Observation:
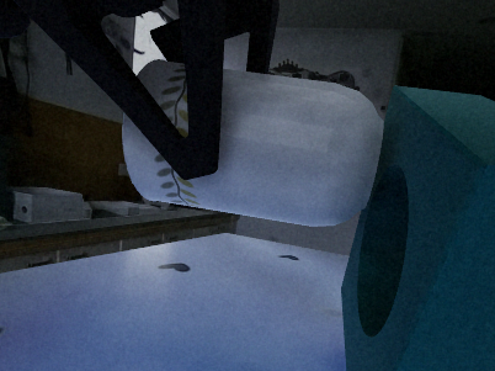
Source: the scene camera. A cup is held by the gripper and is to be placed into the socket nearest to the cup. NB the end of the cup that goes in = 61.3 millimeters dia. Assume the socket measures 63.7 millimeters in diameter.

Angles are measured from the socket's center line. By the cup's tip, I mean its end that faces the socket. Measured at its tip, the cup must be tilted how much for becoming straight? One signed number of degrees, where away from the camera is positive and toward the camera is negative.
+5°
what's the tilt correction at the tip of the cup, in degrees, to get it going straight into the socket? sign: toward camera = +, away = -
-5°
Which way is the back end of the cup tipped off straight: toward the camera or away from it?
The back end is tipped away from the camera.
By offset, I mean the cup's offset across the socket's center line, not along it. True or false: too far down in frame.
False
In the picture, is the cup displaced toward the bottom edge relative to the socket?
No
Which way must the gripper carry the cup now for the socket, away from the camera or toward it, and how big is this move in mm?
Toward the camera, 24 mm.
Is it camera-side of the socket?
No.
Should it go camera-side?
Yes.
